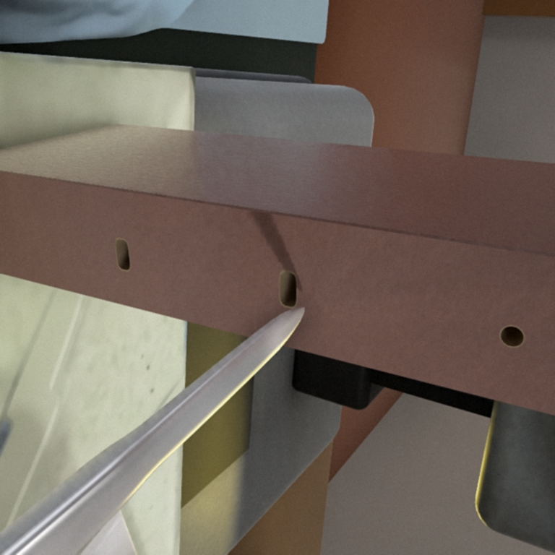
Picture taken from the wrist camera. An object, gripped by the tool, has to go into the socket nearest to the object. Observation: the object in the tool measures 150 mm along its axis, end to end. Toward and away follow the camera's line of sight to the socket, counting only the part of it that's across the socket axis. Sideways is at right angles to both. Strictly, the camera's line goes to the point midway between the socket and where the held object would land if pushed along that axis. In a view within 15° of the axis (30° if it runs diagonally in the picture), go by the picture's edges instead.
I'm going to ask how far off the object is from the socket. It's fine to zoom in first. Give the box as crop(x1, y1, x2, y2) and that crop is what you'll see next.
crop(200, 220, 360, 380)
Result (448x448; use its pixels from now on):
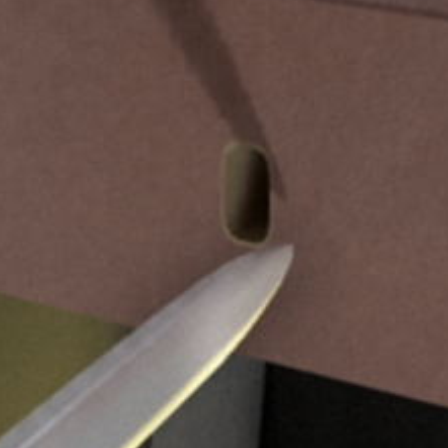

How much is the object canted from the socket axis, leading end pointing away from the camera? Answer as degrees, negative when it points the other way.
7

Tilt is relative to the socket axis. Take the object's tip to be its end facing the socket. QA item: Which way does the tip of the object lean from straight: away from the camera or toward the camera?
The tip leans 7° away from the camera.

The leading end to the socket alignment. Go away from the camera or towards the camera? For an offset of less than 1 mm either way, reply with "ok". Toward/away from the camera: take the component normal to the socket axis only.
Away

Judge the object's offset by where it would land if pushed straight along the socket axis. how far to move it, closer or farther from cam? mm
farther, 1.8 mm
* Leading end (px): (290, 251)
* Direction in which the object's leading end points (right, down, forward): [0.40, -0.28, 0.87]
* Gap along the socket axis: 0.25 cm
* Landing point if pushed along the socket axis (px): (308, 236)
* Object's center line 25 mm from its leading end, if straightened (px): (63, 440)
